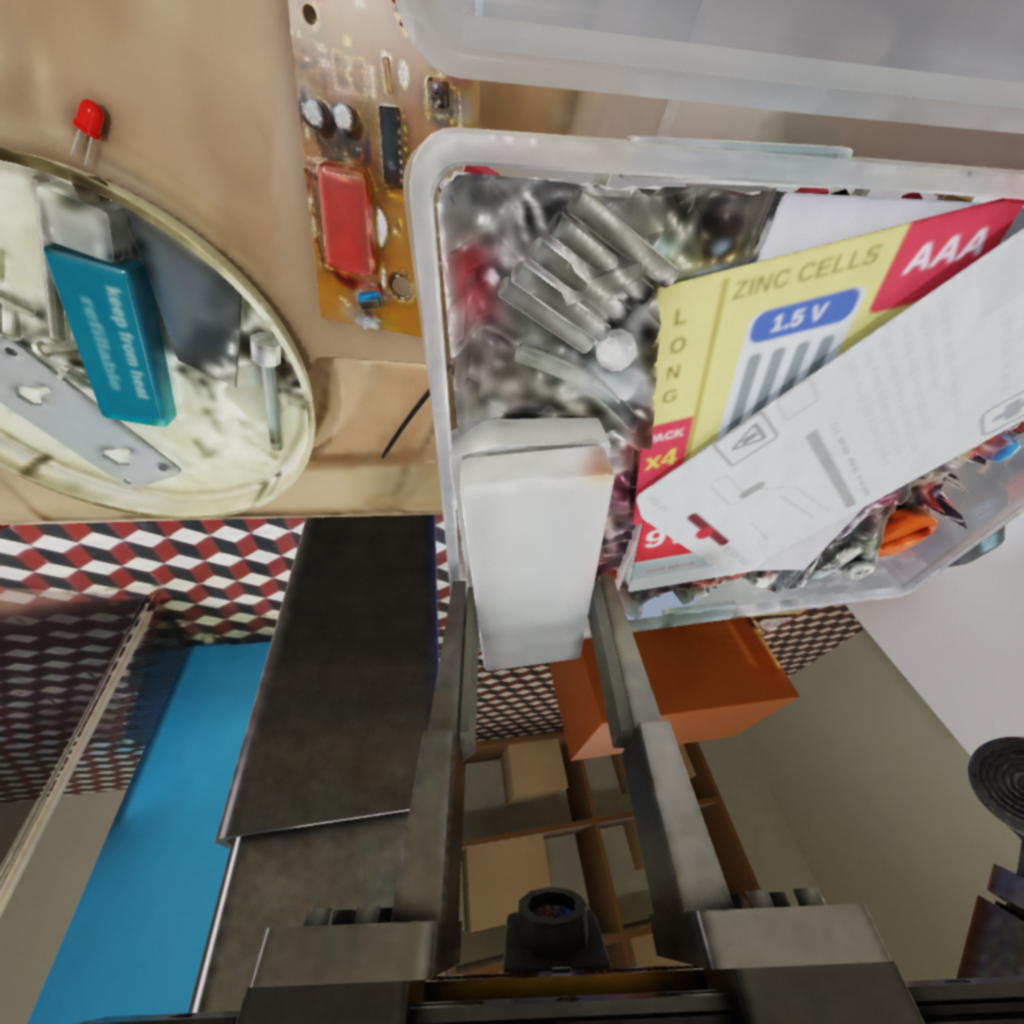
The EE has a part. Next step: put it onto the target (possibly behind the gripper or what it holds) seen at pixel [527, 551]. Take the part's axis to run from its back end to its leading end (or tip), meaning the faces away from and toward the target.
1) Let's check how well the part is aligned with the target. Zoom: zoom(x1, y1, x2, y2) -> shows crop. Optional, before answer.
zoom(310, 340, 650, 680)
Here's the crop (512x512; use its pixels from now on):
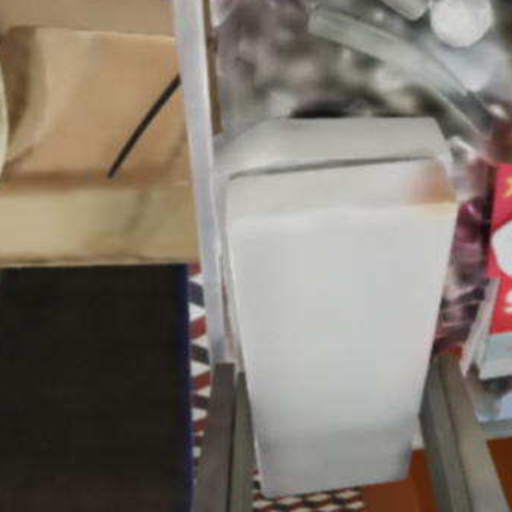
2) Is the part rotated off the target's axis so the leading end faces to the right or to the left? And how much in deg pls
right, 0.6°
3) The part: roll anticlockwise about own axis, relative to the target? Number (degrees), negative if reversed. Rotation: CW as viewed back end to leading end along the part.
+0.6
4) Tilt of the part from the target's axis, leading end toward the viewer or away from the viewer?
away
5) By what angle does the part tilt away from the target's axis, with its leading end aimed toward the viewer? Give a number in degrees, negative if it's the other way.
-4.4
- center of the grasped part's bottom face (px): (333, 341)
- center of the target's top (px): (327, 318)
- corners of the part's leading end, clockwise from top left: (224, 177), (446, 157), (399, 441), (260, 459)
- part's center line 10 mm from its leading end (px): (341, 381)
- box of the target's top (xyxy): [205, 145, 460, 429]
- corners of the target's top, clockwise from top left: (205, 168), (460, 145), (400, 407), (243, 429)
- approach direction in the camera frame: [-0.15, -0.71, 0.68]
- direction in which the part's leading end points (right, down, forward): [-0.13, -0.66, 0.74]
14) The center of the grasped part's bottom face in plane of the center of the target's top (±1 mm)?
no
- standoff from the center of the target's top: 6.2 mm
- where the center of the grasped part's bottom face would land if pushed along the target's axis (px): (328, 317)
